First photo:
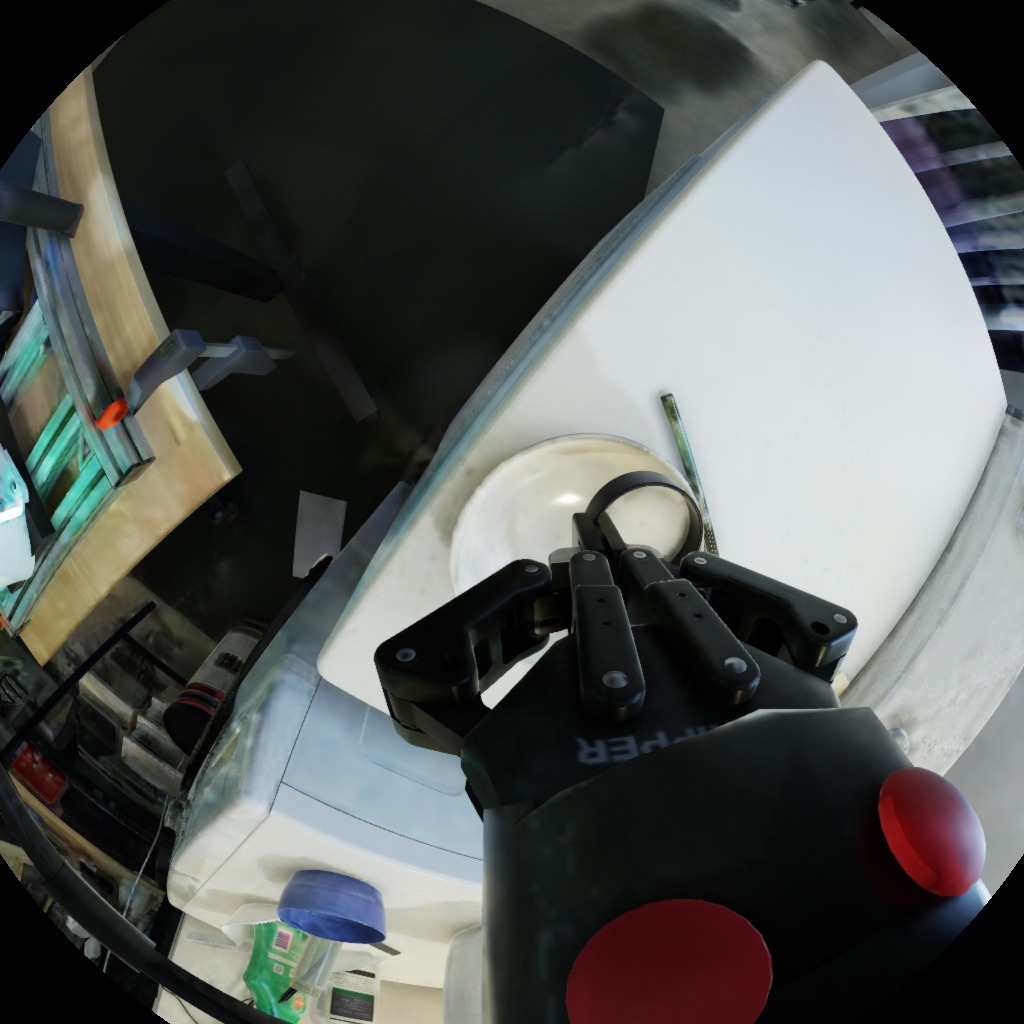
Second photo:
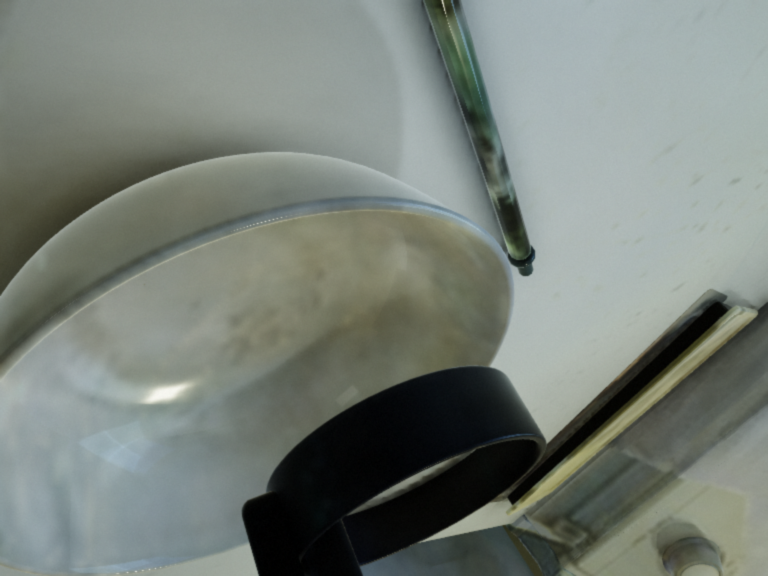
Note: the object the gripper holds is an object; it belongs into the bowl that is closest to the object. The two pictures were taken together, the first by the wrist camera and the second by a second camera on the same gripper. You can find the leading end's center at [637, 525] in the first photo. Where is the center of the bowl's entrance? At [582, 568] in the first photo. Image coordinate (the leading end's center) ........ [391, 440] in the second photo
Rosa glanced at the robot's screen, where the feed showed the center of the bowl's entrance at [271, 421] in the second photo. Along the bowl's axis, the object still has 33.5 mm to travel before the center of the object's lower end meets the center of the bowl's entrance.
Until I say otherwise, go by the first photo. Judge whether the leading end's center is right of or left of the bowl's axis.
Right
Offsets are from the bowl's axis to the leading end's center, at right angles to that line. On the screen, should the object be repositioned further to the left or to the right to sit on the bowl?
It should be repositioned further to the left.
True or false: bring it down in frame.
True
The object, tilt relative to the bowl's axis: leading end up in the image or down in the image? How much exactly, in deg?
Up, 6°
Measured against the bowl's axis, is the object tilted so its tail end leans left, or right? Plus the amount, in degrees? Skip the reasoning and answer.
Left, 3°
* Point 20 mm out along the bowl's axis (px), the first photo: [593, 586]
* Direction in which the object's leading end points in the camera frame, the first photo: [-0.05, -0.40, 0.91]
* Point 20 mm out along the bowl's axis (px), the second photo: [304, 489]
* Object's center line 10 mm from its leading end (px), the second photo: [415, 488]
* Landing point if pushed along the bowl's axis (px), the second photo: [317, 315]
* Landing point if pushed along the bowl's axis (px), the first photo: [613, 503]
